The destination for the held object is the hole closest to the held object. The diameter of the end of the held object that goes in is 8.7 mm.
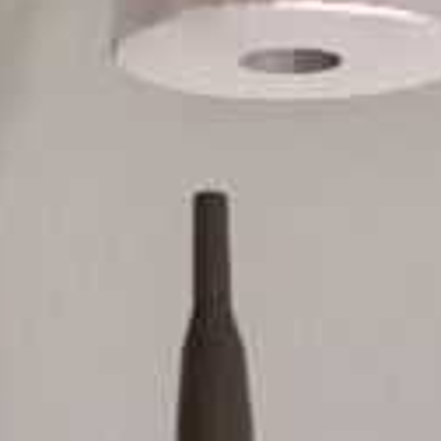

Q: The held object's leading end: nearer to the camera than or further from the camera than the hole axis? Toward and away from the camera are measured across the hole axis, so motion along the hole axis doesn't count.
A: further
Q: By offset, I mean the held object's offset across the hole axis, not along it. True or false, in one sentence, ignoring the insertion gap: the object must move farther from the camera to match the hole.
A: False, it must not move farther from the camera.
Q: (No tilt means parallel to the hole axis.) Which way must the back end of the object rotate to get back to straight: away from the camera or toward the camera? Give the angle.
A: Away from the camera, 19°
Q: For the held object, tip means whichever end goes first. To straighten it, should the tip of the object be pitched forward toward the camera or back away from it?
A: The tip should be pitched forward toward the camera.
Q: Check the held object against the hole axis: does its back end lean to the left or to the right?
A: right
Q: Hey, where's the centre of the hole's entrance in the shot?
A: (290, 61)
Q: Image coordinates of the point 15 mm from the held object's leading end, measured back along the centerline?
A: (212, 327)
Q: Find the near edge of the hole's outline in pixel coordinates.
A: (292, 48)
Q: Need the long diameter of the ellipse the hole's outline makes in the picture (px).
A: 104
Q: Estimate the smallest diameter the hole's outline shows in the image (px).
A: 26
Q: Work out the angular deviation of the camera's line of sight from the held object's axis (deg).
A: 64
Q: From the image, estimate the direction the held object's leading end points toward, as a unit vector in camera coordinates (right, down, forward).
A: [-0.02, -0.98, 0.21]
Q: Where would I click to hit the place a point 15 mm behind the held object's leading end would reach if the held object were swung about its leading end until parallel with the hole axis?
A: (210, 334)
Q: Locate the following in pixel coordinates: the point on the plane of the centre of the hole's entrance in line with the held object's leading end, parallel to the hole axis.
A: (210, 79)
